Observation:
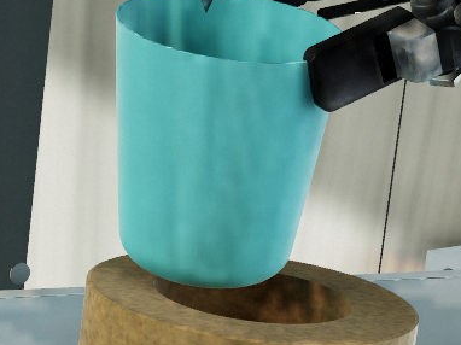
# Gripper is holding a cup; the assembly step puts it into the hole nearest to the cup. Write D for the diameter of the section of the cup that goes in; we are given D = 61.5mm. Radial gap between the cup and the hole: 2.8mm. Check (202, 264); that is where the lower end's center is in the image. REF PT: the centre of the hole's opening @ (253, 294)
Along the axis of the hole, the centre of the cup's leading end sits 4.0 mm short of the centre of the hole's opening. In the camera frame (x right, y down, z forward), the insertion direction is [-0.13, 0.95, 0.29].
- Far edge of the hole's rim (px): (255, 269)
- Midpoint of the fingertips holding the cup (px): (236, 60)
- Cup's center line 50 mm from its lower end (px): (219, 125)
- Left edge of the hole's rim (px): (153, 281)
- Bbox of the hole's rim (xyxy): [153, 266, 353, 324]
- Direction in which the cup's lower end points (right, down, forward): [-0.13, 0.90, 0.40]
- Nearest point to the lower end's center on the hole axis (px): (255, 283)
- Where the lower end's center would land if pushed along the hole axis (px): (201, 275)
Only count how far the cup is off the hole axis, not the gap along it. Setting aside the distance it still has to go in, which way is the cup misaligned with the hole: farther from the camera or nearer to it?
Farther
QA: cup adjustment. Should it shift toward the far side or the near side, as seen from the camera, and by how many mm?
Near side, 16 mm
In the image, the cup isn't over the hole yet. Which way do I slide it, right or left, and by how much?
Right, 18 mm
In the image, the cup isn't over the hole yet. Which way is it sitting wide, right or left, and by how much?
Left, 18 mm
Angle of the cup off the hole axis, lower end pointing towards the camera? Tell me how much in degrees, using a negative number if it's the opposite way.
-7
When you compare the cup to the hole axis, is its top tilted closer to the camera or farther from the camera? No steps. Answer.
Closer
